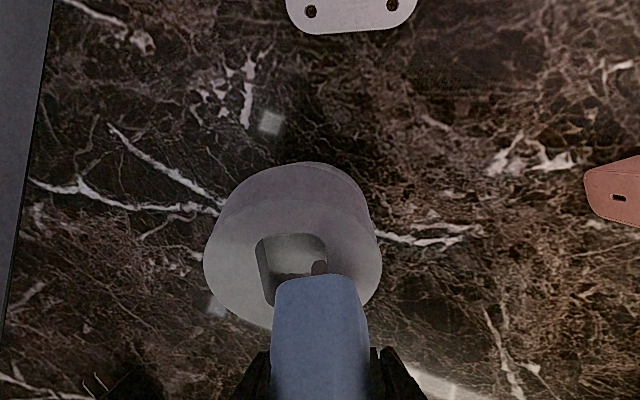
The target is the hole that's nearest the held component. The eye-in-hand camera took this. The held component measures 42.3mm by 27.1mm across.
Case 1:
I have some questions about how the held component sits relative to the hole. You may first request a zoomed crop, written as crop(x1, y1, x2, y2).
crop(150, 40, 510, 400)
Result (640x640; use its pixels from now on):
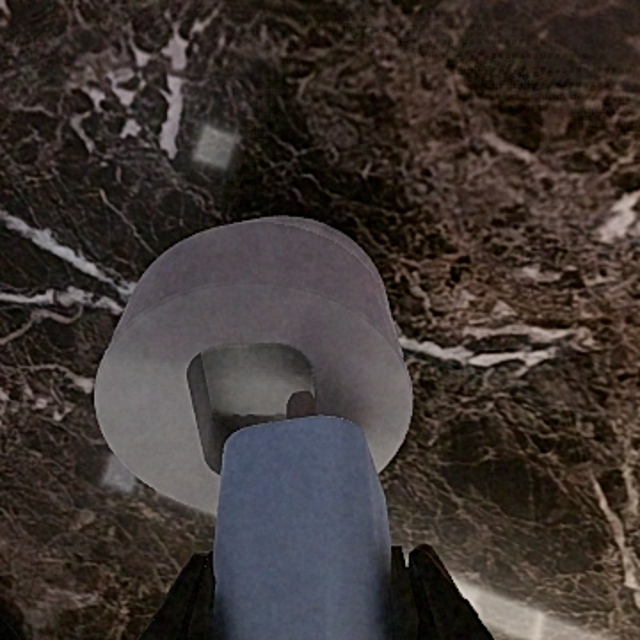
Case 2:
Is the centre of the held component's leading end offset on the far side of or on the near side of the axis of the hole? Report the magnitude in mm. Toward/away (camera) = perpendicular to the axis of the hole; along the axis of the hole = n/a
8.5 mm to the near side
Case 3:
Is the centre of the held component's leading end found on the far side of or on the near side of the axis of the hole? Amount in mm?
8.5 mm to the near side
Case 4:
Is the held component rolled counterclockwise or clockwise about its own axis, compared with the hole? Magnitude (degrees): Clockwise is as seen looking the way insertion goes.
11 degrees counterclockwise
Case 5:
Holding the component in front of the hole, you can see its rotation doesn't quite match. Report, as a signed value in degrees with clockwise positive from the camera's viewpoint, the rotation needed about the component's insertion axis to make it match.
+11 degrees
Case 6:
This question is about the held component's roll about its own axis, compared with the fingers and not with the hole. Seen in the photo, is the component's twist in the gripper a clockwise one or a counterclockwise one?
It's a counterclockwise twist.
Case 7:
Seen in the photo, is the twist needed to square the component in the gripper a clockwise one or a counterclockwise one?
It's a clockwise twist.
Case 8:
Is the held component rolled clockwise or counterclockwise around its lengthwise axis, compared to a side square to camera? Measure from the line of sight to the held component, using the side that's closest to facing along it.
counterclockwise
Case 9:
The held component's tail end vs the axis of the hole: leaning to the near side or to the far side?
far side
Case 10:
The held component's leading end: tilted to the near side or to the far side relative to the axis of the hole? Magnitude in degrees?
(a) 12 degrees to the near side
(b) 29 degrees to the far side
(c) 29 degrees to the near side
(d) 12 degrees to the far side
a
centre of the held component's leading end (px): (308, 408)
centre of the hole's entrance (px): (255, 417)
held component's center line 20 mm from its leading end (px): (310, 494)
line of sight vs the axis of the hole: 45 degrees
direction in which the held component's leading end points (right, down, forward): [-0.01, -0.68, 0.73]
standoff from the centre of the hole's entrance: 6.0 mm
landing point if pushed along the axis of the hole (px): (307, 390)
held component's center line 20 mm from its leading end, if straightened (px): (312, 481)
